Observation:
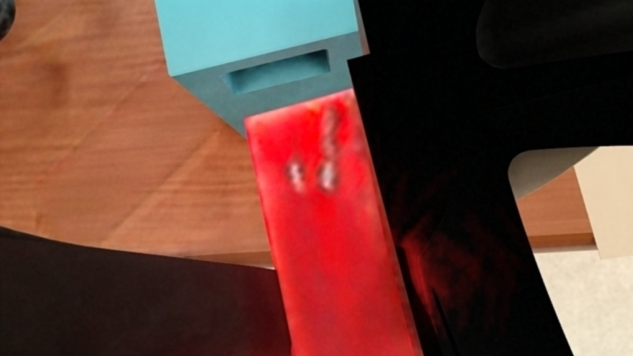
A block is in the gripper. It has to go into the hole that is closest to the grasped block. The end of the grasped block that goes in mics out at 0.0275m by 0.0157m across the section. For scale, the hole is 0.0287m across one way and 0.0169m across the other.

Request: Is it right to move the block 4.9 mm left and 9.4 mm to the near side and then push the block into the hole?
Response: No. That move goes the wrong way. Swing the block's tail end 2 deg to the near side, pivoting on its leading end. Twist it 9 deg clockwise, as seen from its tail end. Shift the block 4.9 mm left and 9.4 mm to the far side. Then push it straight in.
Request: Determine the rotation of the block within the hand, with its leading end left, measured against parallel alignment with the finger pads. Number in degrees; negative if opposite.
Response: 0
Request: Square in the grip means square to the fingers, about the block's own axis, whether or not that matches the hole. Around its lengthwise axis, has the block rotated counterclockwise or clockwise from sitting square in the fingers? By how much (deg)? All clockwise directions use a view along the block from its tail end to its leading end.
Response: 2 deg counterclockwise
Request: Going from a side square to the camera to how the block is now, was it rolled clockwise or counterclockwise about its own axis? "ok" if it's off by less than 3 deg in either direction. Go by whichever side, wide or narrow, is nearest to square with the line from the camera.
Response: counterclockwise
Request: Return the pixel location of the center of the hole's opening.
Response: (278, 73)
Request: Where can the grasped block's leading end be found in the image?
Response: (304, 107)
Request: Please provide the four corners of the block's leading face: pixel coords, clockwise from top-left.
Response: (241, 116), (355, 84), (362, 99), (263, 126)
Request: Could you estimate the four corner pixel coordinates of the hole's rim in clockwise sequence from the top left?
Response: (217, 75), (328, 47), (330, 72), (235, 95)
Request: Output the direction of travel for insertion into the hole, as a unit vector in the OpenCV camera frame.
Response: [-0.22, -0.97, 0.11]
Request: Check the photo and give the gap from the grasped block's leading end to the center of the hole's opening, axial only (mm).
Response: 13.7
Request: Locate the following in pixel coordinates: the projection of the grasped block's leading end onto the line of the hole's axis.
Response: (288, 121)
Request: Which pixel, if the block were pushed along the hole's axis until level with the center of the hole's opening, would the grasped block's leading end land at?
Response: (293, 55)
